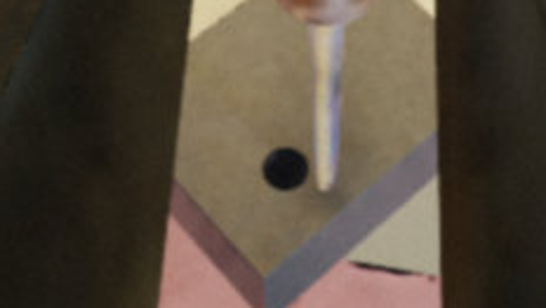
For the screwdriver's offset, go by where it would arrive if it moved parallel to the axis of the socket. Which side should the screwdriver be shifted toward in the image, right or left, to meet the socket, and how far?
Left, 7.3 mm
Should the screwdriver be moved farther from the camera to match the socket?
Yes
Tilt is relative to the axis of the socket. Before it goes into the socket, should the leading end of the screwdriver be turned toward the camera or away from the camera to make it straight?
toward
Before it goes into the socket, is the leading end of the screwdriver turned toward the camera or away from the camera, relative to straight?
away
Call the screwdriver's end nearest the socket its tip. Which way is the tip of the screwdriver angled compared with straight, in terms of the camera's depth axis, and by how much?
Away from the camera, 5°
